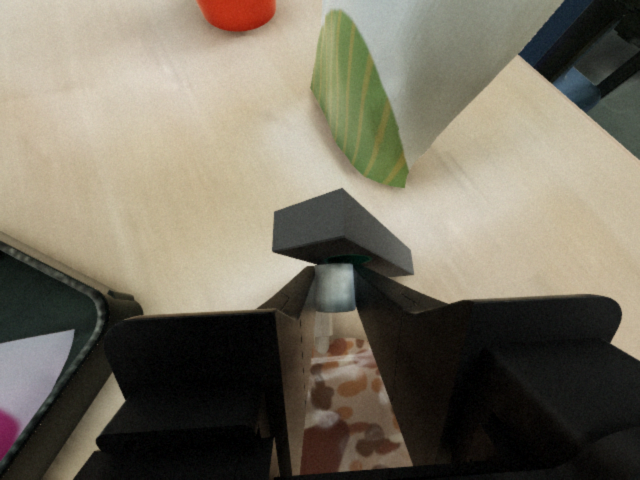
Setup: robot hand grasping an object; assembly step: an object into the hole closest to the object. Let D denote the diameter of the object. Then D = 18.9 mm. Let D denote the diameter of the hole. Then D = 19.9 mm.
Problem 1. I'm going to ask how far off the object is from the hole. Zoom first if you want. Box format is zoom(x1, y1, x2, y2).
zoom(270, 230, 380, 340)
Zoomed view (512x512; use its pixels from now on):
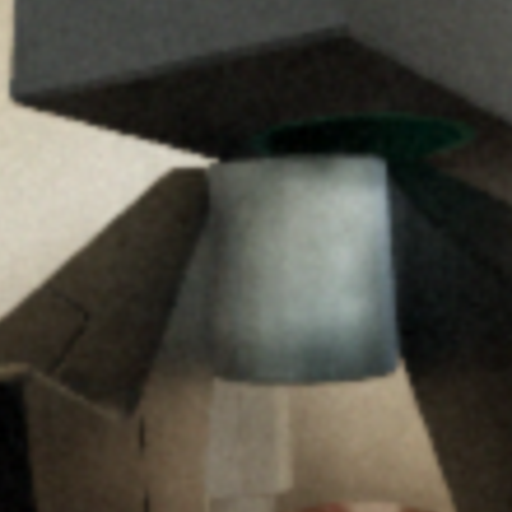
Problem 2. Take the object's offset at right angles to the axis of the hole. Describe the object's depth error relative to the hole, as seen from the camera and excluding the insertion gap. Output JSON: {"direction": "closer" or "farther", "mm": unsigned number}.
{"direction": "farther", "mm": 3.9}
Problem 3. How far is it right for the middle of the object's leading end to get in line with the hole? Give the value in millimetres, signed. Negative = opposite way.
6.9
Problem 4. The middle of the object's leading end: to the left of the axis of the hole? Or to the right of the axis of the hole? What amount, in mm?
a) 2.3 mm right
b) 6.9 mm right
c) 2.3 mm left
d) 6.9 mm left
d
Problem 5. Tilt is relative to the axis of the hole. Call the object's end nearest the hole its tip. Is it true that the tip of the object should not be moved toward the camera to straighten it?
Yes
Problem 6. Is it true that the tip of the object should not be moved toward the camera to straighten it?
Yes
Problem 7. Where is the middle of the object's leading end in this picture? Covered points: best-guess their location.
[294, 161]
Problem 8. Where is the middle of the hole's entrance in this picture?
[361, 140]
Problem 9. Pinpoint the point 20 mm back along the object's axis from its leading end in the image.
[303, 359]
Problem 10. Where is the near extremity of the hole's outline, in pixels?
[363, 117]
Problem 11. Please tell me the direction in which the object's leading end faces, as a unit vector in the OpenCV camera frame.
[-0.03, -0.98, 0.21]
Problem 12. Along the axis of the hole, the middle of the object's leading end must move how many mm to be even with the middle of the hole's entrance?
1.2 mm
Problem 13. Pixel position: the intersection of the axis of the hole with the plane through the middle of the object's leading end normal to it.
[361, 151]
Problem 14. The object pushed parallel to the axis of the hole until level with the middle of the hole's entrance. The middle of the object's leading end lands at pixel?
[294, 150]
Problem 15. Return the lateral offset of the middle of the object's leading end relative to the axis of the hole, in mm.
8.0 mm
